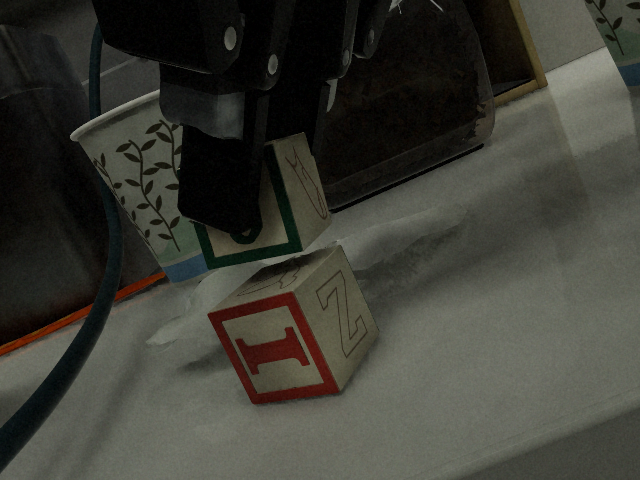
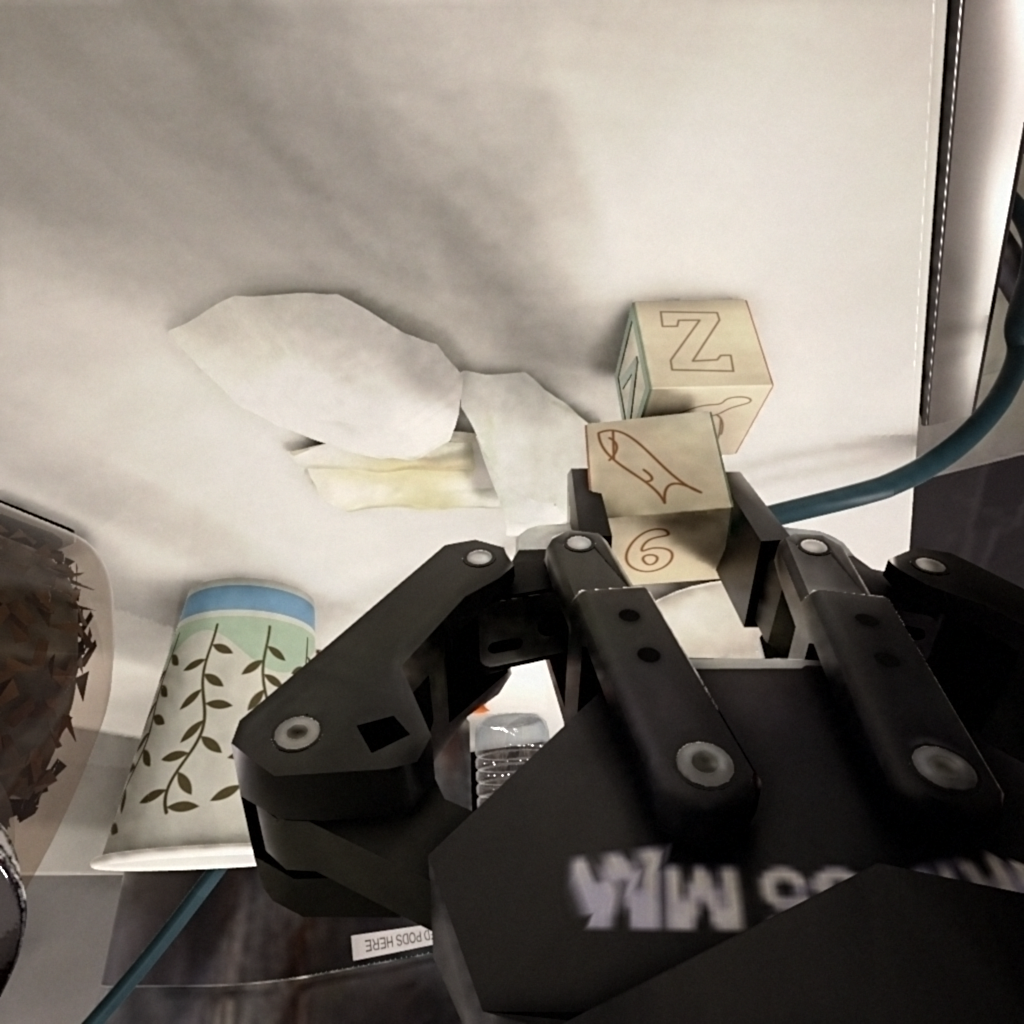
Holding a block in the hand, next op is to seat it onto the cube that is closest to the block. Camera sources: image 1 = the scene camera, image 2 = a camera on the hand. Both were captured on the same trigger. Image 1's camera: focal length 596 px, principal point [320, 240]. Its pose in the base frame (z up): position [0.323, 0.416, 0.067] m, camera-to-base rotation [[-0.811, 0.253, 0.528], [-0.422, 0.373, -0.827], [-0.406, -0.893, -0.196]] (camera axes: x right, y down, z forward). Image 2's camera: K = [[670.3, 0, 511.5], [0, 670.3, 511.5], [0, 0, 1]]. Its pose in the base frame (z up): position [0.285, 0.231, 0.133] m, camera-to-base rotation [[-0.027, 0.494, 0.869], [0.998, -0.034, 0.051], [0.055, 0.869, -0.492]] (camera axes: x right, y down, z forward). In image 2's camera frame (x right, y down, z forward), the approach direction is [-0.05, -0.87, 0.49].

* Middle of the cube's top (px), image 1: [275, 277]
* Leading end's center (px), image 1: [273, 246]
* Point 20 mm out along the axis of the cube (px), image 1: [244, 212]
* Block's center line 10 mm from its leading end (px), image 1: [264, 214]
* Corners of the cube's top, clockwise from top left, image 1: [204, 313], [262, 267], [341, 243], [292, 290]
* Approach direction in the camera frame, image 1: [0.41, 0.89, 0.20]
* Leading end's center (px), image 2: [647, 456]
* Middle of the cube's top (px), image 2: [696, 424]
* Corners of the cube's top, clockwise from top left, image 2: [649, 388], [775, 385], [736, 455], [627, 459]
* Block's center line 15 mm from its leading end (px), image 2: [654, 502]
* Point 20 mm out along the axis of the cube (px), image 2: [711, 490]
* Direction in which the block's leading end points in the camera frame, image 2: [0.02, -0.80, 0.61]
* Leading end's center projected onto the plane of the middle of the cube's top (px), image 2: [644, 438]
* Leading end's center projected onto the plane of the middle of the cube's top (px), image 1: [281, 263]
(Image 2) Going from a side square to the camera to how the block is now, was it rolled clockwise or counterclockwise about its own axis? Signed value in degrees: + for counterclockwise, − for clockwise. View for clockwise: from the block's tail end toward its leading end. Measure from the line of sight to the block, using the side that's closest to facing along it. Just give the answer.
-5
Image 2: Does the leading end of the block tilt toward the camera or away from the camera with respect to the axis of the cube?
Away
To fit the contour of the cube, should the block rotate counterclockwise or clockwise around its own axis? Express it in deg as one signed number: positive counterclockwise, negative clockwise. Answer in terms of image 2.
-11
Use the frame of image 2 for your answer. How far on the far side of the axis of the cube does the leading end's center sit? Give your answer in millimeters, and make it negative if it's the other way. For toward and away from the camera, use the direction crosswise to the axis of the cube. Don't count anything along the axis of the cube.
+0.8
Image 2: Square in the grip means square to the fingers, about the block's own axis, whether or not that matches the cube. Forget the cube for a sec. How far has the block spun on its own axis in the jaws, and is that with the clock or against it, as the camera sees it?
10 degrees against the clock
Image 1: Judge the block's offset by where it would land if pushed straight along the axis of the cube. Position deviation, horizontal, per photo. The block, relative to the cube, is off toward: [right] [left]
Right
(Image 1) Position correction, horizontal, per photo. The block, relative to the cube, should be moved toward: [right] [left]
Left
